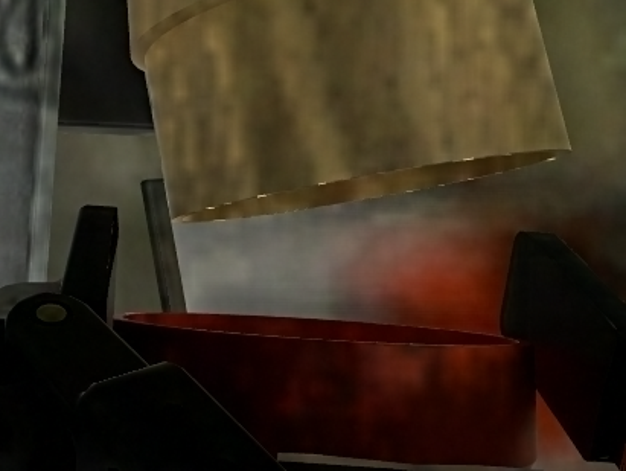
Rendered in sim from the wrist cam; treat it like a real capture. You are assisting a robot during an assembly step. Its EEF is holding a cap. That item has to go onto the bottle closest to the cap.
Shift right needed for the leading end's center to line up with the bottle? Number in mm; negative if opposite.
13
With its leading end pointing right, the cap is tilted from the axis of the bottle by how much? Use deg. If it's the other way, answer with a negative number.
12.1
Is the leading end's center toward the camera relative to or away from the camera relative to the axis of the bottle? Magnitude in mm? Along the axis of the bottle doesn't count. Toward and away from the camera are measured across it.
Can't tell exactly from this view: somewhere between 6 mm away and 22 mm away. I'd look again from closer, or from another side.
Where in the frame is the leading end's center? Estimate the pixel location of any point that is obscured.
[311, 325]
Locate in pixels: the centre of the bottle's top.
[359, 191]
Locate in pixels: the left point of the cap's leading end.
[113, 312]
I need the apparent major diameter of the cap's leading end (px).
425 px
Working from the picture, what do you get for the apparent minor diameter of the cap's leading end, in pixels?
22 px
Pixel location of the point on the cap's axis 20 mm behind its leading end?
[310, 440]
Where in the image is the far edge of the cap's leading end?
[315, 317]
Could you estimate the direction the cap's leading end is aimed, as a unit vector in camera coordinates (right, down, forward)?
[0.05, -0.98, 0.19]
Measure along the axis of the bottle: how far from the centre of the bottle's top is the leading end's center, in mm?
22 mm
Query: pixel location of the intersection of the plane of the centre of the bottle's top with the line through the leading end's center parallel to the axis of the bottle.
[288, 206]
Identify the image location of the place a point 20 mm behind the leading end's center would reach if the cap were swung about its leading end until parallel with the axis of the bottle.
[334, 439]
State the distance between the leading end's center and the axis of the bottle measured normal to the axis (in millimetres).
15 mm
